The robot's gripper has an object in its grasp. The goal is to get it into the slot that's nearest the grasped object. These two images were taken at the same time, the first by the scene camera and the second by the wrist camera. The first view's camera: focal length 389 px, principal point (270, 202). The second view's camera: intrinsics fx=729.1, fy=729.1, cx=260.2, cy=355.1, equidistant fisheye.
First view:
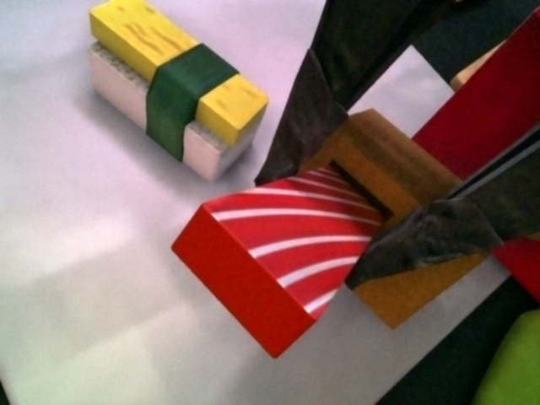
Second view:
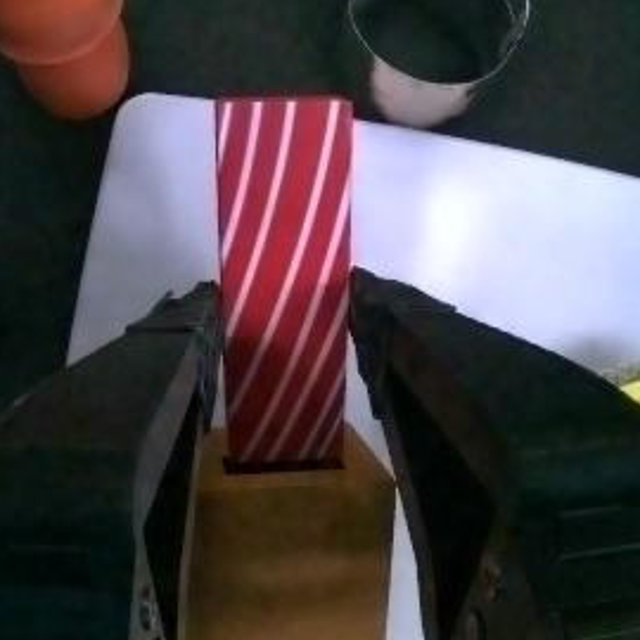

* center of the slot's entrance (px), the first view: (352, 198)
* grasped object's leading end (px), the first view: (346, 201)
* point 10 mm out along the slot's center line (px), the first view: (339, 207)
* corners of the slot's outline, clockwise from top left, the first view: (332, 159), (394, 213), (371, 237), (313, 184)
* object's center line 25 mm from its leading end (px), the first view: (326, 216)
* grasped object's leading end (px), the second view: (283, 450)
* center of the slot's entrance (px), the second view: (282, 462)
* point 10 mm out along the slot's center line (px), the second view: (282, 419)
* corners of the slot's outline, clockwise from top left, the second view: (221, 456), (334, 450), (347, 468), (225, 475)
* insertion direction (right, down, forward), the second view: [0.01, 0.98, 0.21]
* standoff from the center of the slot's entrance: 2.7 mm
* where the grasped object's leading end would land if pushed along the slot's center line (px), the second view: (283, 461)
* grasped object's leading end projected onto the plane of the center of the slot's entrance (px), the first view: (349, 199)
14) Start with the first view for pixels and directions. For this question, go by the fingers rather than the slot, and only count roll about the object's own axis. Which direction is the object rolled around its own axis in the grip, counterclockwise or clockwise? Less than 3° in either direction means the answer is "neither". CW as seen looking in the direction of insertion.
counterclockwise
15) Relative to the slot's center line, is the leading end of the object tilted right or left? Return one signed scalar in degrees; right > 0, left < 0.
-8.7
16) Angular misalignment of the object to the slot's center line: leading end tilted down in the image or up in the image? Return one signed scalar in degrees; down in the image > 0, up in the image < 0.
9.5
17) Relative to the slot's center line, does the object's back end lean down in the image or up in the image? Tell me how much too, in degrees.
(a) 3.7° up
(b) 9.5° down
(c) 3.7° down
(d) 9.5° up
d
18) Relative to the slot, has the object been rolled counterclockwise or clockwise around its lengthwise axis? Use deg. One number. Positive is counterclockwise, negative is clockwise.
-1.3
